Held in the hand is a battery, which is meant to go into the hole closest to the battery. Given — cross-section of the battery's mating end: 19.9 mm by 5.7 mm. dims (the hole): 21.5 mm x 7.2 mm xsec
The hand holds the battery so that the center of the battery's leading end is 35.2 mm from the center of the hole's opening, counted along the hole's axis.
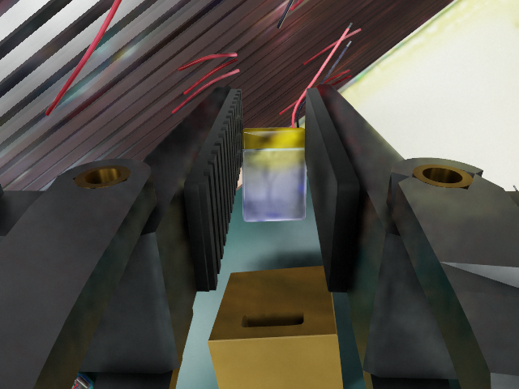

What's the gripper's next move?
Tilt the battery's rear end 8 deg left and 4 deg to the near side, pivoting on its leading end. Twist it 11 deg clockwise, as seen from its rear end. Move the battery 5.9 mm left and 3.8 mm to the near side. Then slide it straight in.

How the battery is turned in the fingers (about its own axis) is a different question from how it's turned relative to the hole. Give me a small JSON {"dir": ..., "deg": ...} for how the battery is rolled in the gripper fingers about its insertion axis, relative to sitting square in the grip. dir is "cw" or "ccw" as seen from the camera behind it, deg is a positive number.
{"dir": "ccw", "deg": 7}

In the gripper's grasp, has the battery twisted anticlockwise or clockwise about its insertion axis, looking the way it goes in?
Anticlockwise
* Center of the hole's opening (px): [272, 319]
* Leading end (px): [273, 219]
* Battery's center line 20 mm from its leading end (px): [273, 157]
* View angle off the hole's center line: 52 deg
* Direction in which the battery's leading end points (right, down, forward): [0.01, 0.97, 0.26]
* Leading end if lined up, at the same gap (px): [256, 226]
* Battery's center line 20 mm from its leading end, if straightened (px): [264, 159]
